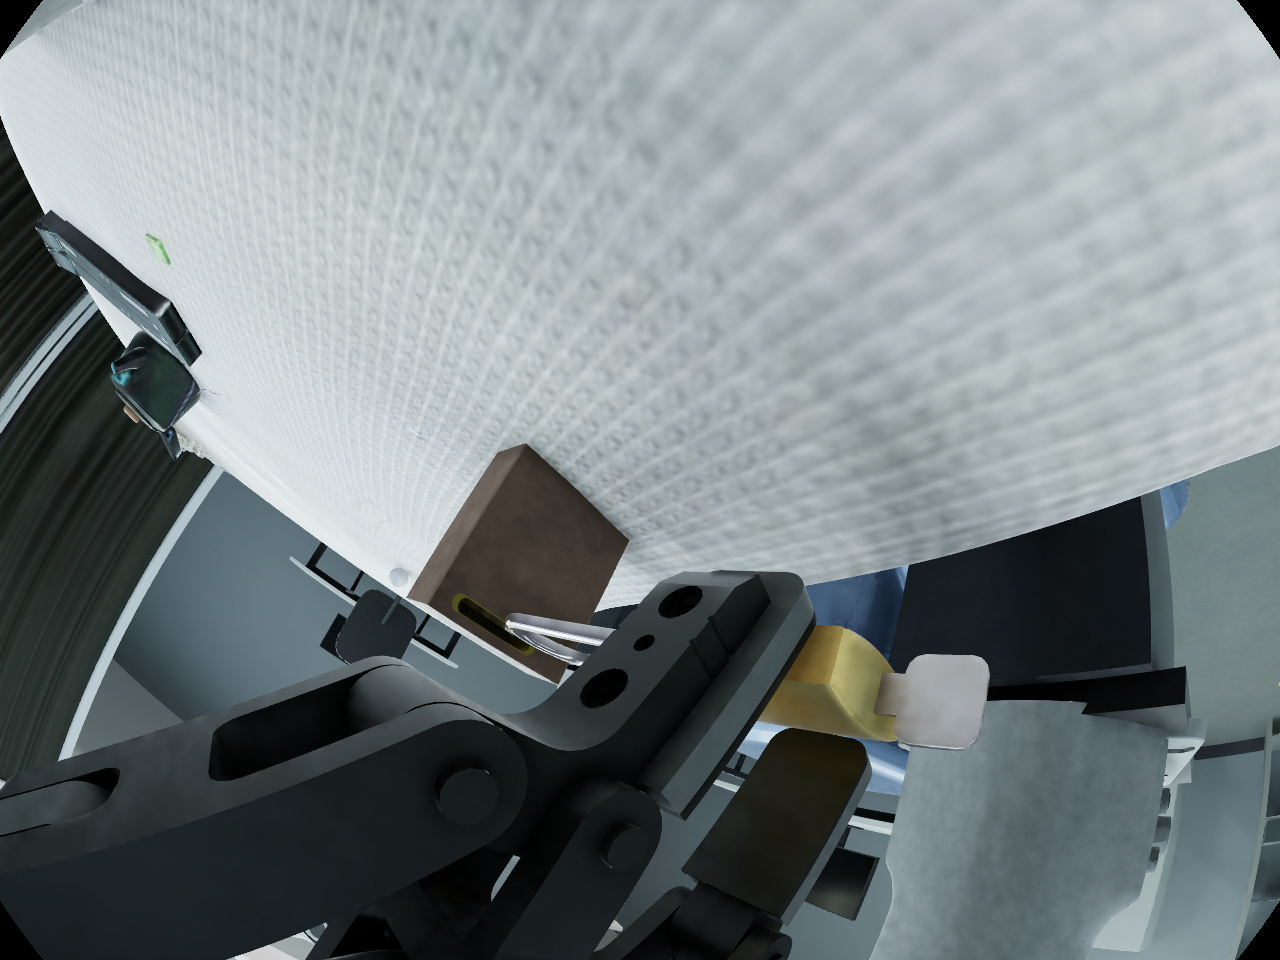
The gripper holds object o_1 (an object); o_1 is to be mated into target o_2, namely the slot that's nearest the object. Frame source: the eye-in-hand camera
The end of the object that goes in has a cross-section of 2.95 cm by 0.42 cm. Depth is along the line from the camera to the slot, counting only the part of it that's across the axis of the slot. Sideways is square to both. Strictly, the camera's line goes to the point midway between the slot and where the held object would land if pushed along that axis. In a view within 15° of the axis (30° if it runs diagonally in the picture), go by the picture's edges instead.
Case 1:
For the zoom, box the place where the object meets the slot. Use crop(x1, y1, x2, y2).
crop(380, 380, 840, 840)
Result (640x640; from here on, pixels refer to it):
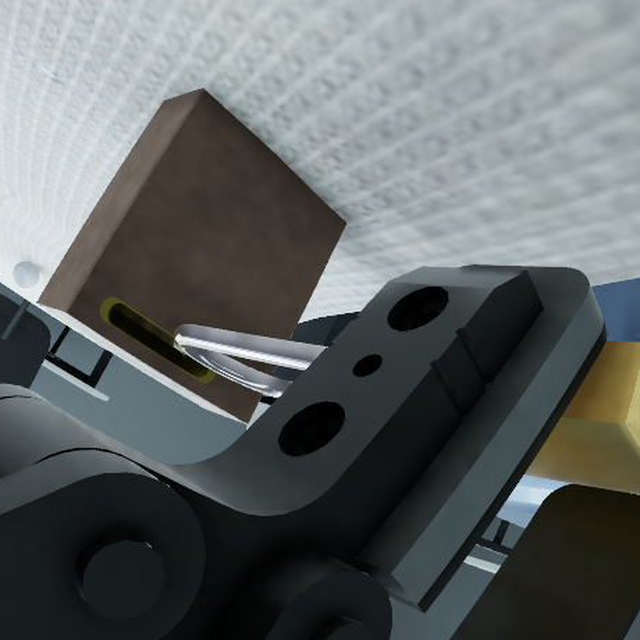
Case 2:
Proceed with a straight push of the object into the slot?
Yes. It's lined up and straight, so slide it straight in.
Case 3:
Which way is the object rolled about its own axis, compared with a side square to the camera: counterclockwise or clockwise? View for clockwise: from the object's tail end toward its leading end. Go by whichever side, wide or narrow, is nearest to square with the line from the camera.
Clockwise
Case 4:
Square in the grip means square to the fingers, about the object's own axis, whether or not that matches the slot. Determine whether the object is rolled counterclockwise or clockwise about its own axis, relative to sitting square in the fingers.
Counterclockwise
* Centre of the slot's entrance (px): (160, 342)
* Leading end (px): (202, 355)
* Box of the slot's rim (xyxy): [109, 303, 208, 377]
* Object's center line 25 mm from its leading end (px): (272, 371)
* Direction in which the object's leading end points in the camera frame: [-0.69, 0.11, 0.71]
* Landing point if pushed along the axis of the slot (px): (160, 343)
